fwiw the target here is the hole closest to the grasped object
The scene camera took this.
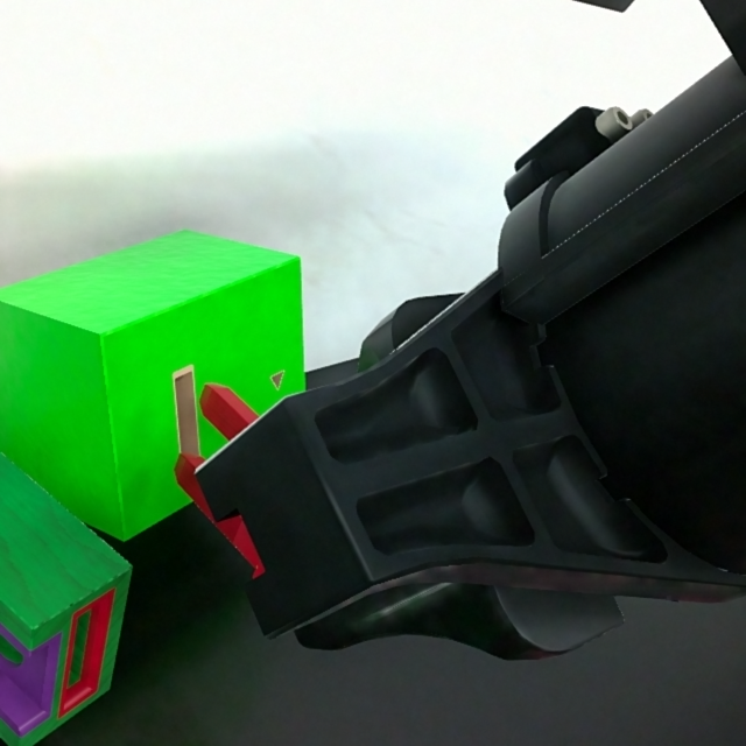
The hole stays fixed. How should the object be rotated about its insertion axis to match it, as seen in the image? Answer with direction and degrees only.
counterclockwise 14 degrees
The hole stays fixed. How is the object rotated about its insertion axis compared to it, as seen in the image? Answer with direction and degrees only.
clockwise 14 degrees
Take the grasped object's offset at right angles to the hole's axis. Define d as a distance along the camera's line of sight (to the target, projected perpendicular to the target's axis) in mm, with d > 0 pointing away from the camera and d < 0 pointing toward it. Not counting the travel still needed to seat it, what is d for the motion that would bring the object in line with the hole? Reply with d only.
11
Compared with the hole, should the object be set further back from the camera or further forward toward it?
Further back
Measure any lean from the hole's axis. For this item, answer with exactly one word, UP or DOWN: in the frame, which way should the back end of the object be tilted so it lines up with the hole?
UP
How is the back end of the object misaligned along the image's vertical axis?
Tilted down
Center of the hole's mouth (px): (187, 425)
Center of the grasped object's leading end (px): (192, 426)
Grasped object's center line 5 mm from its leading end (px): (205, 439)
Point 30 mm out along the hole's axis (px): (282, 461)
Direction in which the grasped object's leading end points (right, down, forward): [-0.65, -0.54, 0.54]
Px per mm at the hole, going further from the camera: 2.8
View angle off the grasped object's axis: 52°
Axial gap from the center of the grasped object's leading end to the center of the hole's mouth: 11 mm
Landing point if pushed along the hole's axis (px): (158, 413)
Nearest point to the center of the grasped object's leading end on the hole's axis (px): (221, 438)
